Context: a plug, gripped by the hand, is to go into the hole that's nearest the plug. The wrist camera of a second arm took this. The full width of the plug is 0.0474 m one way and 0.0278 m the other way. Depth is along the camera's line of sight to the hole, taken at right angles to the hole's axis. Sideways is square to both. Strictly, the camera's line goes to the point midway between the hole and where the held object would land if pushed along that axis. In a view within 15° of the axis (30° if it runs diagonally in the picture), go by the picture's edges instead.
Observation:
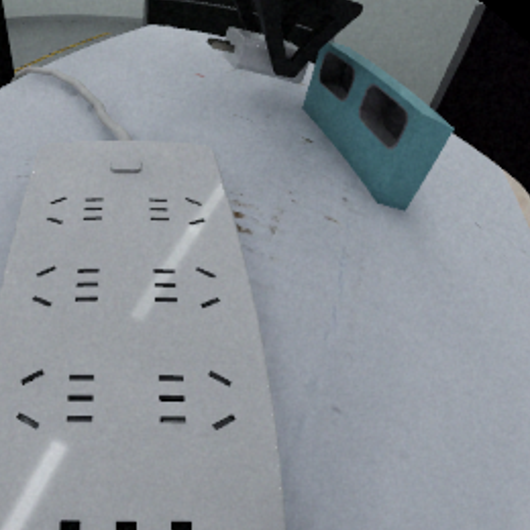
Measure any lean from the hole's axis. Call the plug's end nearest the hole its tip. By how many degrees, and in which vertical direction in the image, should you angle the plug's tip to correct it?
4° up
